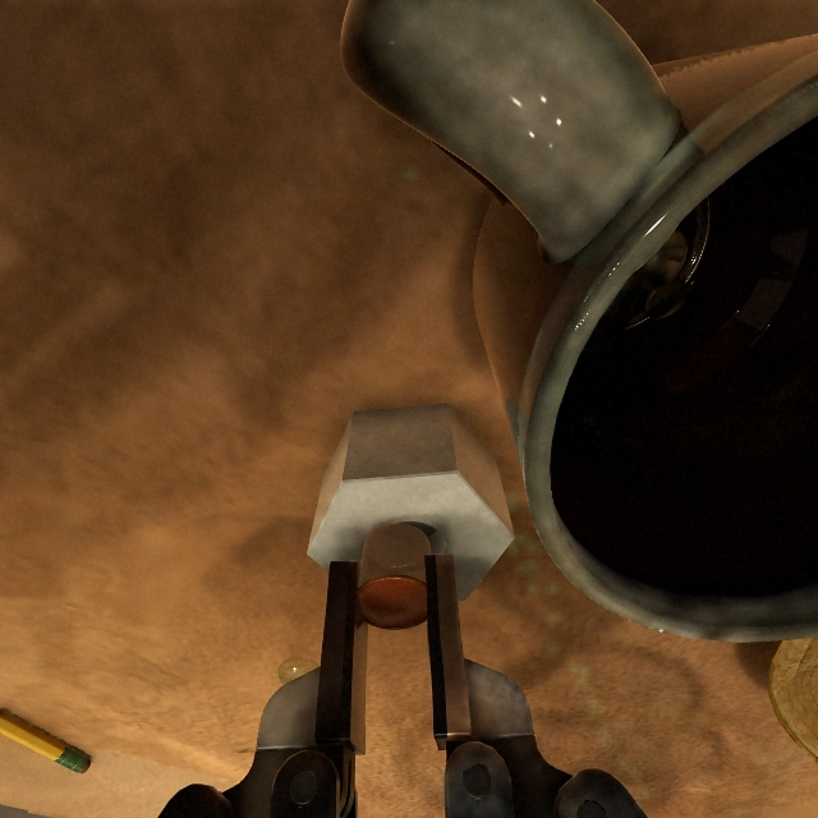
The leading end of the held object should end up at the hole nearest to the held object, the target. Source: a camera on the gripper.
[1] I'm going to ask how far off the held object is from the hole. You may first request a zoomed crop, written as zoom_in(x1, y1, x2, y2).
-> zoom_in(320, 440, 510, 630)
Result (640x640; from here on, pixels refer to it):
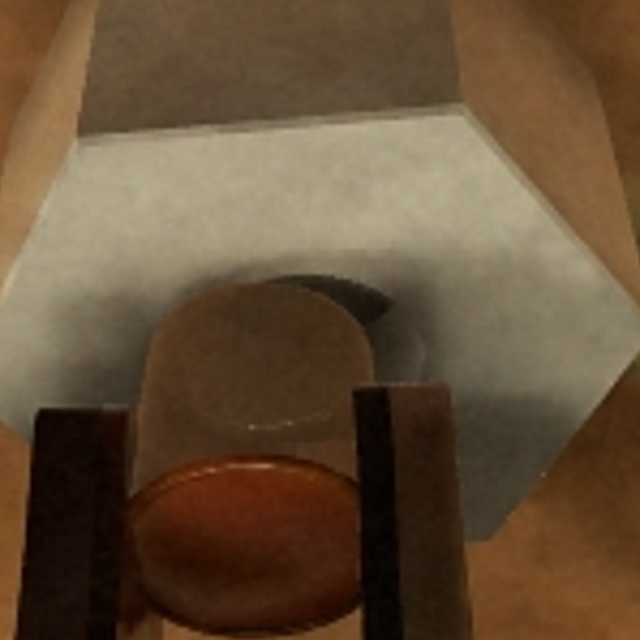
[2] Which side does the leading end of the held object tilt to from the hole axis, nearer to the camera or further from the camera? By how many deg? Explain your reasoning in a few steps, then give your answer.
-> If it were straight, the held object would be seen about 47° from end-on
It's seen about 48° from end-on
Its back end leans 48 - 47 = 1° further from the camera, so its leading end points nearer to the camera
Answer: Nearer, 1°
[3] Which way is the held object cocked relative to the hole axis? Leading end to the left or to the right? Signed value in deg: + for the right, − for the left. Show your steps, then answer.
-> Leading end at (260, 355)
10 mm back along its center line: (256, 456)
If it were straight, that would be at (258, 455)
The difference has a component of 1.4 px to the left
At about 13.12 px/mm, that's 1.4 / 13.12 = 0.1 mm
Its back end leans asin(0.1 / 10) = 1° that way, so its leading end points to the right
Answer: 1
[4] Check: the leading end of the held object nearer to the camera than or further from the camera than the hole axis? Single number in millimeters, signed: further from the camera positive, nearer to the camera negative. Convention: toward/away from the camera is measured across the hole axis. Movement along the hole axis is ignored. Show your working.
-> Leading end at (260, 355), hole at (303, 361)
Gap along the axis ≈ 1.6 mm
Pushed straight in, it lands at (260, 340)
Its miss has a component of 21.6 px nearer to the camera
Scale that way ≈ 8.52 px/mm
Offset = 21.6 / 8.52 = 2.5 mm
Answer: -2.5
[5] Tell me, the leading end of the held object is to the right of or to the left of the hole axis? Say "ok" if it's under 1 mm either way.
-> Left
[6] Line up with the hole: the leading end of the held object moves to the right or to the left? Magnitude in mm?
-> Right, 3.6 mm
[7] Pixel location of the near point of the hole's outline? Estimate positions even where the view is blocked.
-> (304, 273)
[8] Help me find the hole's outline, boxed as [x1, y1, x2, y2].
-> [183, 274, 423, 442]
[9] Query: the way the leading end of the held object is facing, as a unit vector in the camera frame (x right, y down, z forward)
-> [0.00, -0.54, 0.84]
